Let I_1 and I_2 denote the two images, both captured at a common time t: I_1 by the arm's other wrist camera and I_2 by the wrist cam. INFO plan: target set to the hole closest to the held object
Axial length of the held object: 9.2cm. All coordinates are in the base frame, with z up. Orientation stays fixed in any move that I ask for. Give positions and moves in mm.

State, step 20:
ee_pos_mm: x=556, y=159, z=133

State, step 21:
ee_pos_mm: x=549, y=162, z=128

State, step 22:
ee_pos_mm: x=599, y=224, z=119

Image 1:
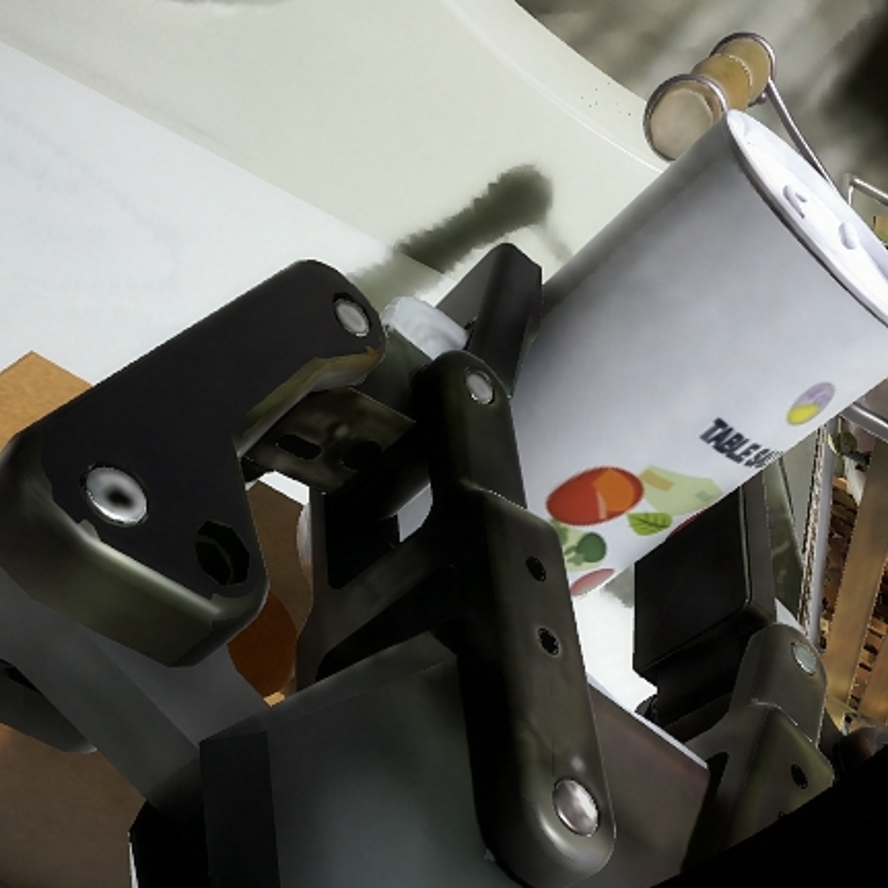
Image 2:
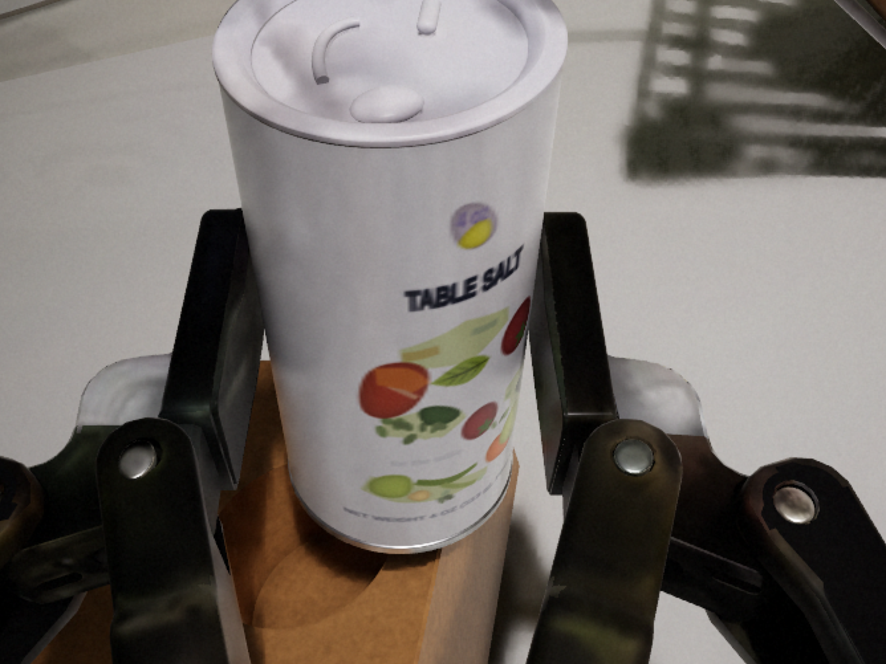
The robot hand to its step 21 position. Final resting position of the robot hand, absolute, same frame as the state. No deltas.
x=549, y=162, z=128

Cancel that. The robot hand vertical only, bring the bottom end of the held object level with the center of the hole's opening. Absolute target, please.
x=599, y=224, z=96
